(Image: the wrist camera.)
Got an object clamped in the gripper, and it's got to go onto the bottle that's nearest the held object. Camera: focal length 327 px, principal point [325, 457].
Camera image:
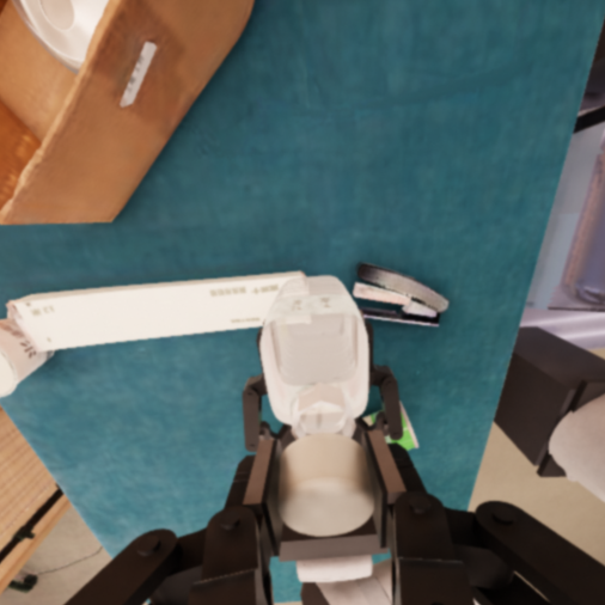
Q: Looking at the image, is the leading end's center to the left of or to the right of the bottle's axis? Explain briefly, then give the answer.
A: Leading end at [323, 465], bottle at [323, 430]
Gap along the axis ≈ 19.3 mm
Pushed straight on, it lands at [321, 436]
Its miss has a component of 2.4 px to the left
Scale that way ≈ 2.43 px/mm
Offset = 2.4 / 2.43 = 1.0 mm
Answer: left
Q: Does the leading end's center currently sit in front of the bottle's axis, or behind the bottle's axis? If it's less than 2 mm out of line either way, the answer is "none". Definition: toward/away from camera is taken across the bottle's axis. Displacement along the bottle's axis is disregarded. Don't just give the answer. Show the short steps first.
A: Leading end at [323, 465], bottle at [323, 430]
Gap along the axis ≈ 19.3 mm
Pushed straight on, it lands at [321, 436]
Its miss has a component of 6.2 px away from the viewer
Scale that way ≈ 2.06 px/mm
Offset = 6.2 / 2.06 = 3.0 mm
Answer: behind
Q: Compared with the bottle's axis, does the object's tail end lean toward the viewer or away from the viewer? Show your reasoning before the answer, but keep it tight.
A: If it were straight, the object would be seen about 38° from end-on
It's seen about 48° from end-on
Its tail end leans 48 - 38 = 10° away from the viewer, so its leading end points toward the viewer
Answer: away
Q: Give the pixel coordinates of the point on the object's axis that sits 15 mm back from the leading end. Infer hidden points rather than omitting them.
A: [325, 498]
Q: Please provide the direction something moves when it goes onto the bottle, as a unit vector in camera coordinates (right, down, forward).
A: [-0.04, -0.59, 0.80]
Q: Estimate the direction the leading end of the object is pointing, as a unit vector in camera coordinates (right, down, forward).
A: [-0.05, -0.73, 0.69]
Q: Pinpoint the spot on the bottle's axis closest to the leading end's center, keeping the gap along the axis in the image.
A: [325, 458]
